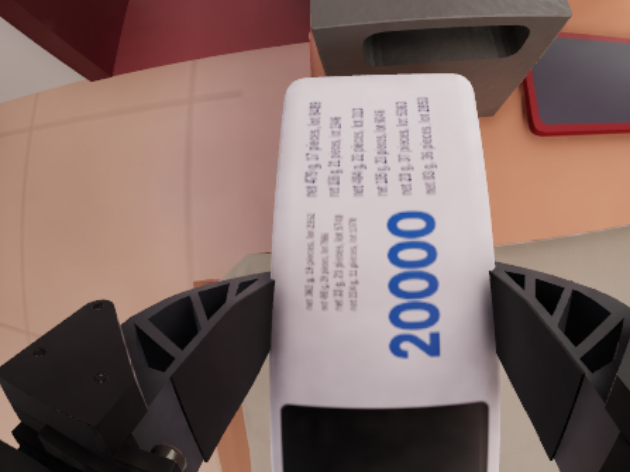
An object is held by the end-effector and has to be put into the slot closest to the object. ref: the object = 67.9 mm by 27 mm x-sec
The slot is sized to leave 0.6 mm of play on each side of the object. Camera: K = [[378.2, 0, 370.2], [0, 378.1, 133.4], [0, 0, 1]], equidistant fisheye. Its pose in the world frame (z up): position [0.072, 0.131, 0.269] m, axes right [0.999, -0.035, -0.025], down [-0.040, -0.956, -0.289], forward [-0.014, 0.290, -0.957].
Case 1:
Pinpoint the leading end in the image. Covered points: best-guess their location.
[378, 86]

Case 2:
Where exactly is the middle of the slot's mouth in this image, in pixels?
[447, 45]

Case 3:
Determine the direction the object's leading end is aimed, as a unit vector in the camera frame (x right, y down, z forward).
[-0.01, -0.90, 0.43]

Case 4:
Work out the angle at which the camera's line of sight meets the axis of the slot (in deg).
61.5

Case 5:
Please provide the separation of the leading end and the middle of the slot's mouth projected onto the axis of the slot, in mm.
17.2

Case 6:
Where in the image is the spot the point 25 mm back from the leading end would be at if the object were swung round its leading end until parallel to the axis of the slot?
[385, 151]

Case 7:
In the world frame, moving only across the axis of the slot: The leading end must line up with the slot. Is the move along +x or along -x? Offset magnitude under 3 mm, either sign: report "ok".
+x

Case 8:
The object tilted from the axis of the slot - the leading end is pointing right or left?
Right

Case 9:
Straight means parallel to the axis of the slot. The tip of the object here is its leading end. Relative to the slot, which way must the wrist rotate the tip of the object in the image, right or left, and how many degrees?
Left, 2.9 degrees

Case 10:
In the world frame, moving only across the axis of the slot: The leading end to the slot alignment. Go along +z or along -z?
-z

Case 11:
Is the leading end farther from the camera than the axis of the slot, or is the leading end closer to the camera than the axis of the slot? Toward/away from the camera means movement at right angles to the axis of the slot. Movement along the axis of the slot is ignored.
Closer

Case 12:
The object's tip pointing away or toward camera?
away

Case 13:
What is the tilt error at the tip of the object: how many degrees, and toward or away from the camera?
9.1° away from the camera

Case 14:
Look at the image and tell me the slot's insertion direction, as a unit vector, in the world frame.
[-0.05, 1.00, 0.00]

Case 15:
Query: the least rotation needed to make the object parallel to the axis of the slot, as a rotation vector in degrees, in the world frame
[9, 0, 4]

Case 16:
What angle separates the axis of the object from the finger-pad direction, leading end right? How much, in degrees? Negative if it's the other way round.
0.2

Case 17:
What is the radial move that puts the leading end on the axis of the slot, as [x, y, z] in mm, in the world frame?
[29.8, 1.6, -3.3]
